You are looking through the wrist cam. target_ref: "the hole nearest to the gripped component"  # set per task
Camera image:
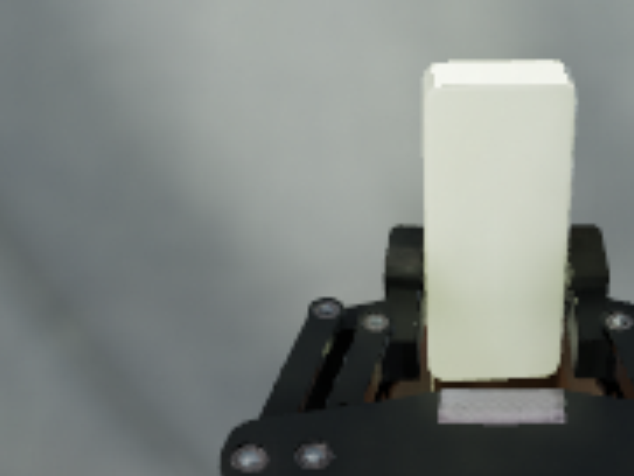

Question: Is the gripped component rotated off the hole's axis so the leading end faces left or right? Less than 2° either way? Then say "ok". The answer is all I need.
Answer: ok

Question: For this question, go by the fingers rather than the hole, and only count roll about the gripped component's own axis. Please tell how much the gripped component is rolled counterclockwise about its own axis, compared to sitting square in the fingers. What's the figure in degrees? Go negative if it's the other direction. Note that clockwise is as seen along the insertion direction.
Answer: +3

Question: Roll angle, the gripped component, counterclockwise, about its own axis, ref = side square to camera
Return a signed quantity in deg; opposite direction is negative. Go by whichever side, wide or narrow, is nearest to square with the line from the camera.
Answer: +5

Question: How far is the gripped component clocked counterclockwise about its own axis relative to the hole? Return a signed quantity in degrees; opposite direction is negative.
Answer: -5

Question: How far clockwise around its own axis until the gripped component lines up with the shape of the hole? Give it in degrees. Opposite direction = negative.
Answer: -5

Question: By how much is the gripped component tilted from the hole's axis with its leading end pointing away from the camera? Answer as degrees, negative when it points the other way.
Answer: -8

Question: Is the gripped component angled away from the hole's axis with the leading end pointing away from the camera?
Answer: no
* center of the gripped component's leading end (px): [493, 365]
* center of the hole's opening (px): [500, 383]
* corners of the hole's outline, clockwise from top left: [429, 370], [559, 354], [572, 394], [436, 412]
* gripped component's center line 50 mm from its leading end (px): [496, 193]
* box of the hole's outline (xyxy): [429, 354, 572, 412]
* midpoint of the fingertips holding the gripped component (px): [494, 264]
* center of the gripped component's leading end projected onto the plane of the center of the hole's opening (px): [493, 374]
